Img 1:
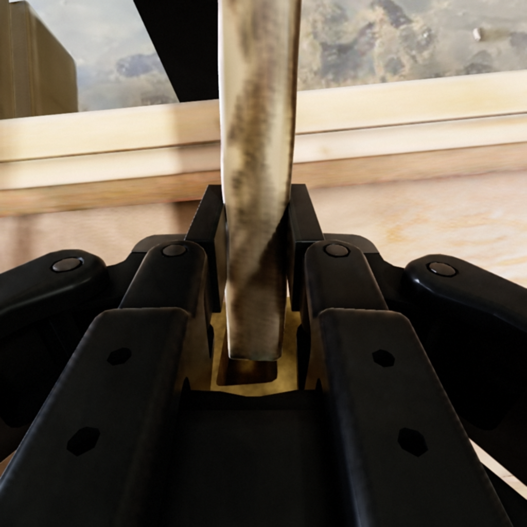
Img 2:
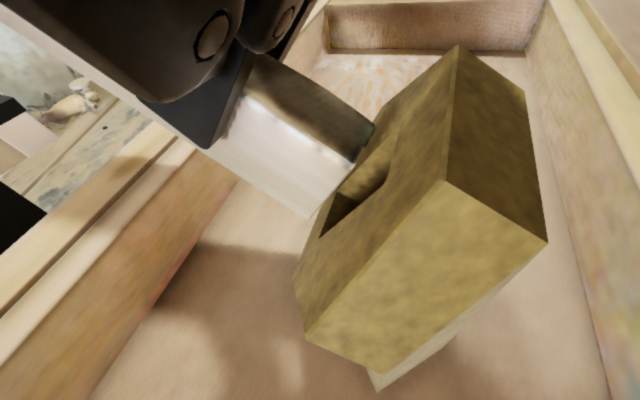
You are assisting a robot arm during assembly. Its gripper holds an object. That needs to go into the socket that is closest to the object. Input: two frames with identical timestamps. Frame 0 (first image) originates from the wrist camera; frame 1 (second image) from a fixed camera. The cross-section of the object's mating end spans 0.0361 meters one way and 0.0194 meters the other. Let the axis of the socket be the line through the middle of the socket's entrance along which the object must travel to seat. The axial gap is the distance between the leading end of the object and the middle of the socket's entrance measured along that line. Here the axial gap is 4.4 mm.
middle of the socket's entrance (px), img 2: x=354, y=187
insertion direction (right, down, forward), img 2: [0.87, 0.47, 0.15]
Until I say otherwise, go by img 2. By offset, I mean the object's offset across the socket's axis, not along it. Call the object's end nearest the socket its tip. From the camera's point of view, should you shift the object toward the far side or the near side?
The near side
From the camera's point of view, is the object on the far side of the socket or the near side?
The far side
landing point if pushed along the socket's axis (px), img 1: x=259, y=339
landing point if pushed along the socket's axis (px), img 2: x=352, y=183
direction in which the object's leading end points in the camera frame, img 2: [0.84, 0.55, 0.07]
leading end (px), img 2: x=340, y=176
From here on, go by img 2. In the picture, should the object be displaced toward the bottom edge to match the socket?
Yes
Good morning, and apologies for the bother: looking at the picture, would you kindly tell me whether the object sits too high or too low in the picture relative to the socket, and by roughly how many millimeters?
Too high, by 0.7 mm
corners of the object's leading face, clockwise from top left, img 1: x=239, y=306, x=283, y=308, x=283, y=363, x=226, y=360
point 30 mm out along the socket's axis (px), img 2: x=261, y=134
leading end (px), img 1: x=258, y=330
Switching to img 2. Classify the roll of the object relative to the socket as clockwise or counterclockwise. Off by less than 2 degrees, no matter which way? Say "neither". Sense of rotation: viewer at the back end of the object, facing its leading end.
clockwise
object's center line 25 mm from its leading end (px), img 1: x=259, y=272
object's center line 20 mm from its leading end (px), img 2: x=285, y=140
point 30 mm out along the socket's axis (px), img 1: x=239, y=277
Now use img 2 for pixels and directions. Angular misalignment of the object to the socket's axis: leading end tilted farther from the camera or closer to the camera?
closer
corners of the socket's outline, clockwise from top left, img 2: x=401, y=121, x=385, y=183, x=318, y=239, x=337, y=190
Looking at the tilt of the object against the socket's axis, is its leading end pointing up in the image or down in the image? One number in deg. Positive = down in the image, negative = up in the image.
4
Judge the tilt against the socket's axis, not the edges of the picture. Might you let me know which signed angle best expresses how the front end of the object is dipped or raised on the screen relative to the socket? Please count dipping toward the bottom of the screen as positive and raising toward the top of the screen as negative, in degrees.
+4°
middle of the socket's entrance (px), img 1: x=249, y=346
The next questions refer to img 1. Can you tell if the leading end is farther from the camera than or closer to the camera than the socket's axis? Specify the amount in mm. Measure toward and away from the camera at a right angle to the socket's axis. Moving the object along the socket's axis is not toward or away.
3.4 mm farther
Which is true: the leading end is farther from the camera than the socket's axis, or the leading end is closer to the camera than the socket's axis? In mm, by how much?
3.4 mm farther
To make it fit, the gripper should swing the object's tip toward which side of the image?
Right
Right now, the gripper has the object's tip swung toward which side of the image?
Left
